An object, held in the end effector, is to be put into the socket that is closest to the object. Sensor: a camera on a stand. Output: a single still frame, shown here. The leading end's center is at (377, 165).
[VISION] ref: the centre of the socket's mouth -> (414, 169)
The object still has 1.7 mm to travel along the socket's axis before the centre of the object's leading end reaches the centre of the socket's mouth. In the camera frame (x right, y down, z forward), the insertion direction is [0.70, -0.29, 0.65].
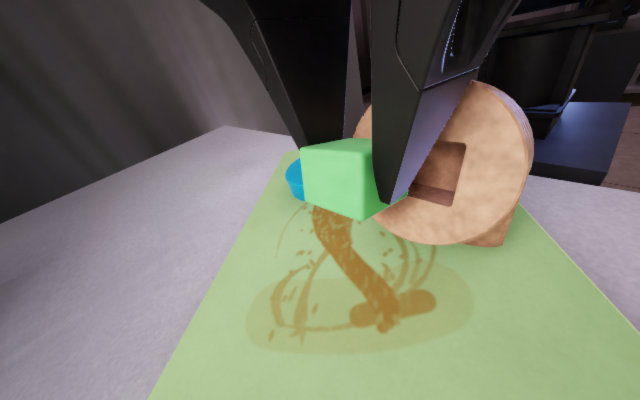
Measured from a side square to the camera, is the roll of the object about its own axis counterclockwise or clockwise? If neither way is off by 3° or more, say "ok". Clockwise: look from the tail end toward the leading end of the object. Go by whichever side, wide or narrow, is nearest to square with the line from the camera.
clockwise
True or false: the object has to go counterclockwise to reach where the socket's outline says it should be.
False.
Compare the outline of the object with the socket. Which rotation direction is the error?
Counterclockwise
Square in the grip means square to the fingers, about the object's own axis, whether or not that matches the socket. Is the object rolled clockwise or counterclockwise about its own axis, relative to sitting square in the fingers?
counterclockwise
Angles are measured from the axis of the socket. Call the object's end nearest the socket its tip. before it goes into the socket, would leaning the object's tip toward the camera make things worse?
yes
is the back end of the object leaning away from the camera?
yes
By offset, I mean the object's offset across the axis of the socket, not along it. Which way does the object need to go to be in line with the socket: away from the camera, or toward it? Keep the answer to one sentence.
It needs to go toward the camera.
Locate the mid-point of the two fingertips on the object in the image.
(361, 184)
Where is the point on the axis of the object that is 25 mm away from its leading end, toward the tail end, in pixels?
(331, 180)
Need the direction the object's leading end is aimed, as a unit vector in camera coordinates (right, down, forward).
[0.74, -0.29, 0.60]
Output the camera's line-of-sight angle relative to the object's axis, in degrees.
36°
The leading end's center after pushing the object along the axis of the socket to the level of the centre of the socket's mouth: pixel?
(379, 164)
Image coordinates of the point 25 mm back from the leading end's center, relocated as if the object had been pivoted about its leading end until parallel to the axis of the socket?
(334, 180)
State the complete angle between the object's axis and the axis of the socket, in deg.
3°
